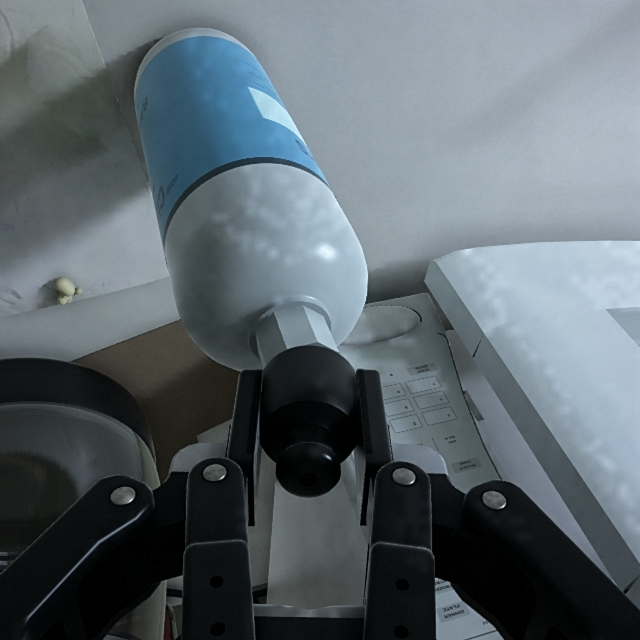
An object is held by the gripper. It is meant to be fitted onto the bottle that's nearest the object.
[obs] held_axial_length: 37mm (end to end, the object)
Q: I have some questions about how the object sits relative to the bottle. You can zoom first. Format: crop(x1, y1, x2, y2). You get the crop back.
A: crop(240, 310, 480, 550)
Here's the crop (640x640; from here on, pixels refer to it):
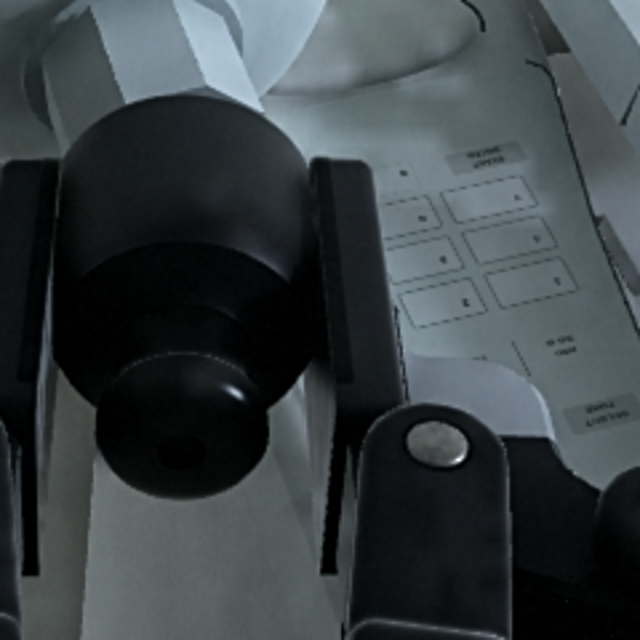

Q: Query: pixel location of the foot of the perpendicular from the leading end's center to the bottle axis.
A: (184, 195)

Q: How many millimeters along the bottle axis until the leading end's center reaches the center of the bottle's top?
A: 4.8 mm

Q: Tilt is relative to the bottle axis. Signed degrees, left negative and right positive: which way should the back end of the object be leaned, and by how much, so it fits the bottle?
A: +13°

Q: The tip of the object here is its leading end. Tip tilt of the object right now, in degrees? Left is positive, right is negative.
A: -13°

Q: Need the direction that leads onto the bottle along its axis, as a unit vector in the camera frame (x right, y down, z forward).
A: [-0.28, -0.65, 0.71]

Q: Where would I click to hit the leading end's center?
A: (183, 196)

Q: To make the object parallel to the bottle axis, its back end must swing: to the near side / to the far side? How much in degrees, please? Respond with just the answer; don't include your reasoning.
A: far side, 14°

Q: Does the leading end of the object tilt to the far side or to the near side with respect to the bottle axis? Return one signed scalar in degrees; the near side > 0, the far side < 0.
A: -14

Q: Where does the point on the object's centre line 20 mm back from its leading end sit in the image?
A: (182, 324)

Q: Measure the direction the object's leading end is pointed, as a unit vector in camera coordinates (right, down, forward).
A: [-0.01, -0.54, 0.84]

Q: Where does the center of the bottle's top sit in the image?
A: (172, 163)

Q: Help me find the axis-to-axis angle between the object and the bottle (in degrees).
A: 19°
